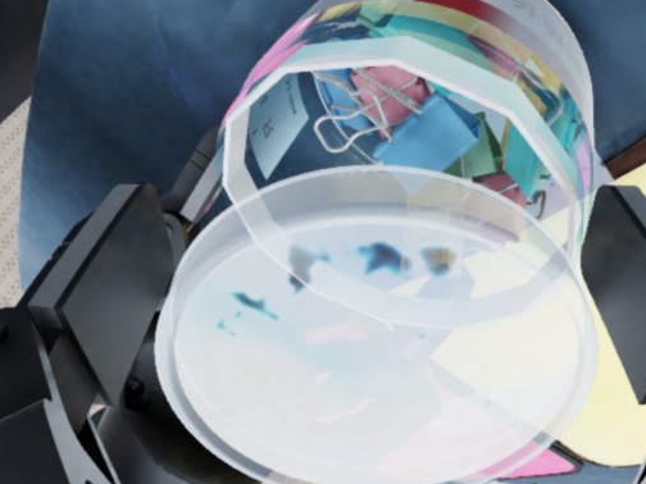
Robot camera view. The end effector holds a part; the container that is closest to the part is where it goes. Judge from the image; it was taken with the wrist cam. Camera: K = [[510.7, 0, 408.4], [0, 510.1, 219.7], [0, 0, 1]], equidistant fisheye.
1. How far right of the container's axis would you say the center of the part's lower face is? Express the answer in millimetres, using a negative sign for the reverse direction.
8.9
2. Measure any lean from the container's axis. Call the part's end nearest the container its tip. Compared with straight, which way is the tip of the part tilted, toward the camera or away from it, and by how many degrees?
Away from the camera, 20°
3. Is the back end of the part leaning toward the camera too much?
Yes
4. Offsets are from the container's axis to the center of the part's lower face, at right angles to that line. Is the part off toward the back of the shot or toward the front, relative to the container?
Toward the back
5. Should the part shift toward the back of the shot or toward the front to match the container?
Toward the front
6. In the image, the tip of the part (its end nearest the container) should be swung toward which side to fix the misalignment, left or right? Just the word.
right
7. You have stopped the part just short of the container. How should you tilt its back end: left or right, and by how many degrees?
Left, 13°
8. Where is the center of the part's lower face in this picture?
[376, 360]
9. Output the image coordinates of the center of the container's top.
[387, 225]
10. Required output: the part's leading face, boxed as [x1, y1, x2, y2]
[168, 164, 585, 469]
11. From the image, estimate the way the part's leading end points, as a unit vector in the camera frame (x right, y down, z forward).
[-0.05, -0.52, 0.86]
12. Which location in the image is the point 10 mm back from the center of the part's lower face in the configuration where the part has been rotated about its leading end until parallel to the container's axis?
[364, 396]
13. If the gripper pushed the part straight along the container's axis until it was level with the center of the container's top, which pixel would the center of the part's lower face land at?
[408, 268]
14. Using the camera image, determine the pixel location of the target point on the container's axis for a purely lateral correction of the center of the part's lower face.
[349, 320]
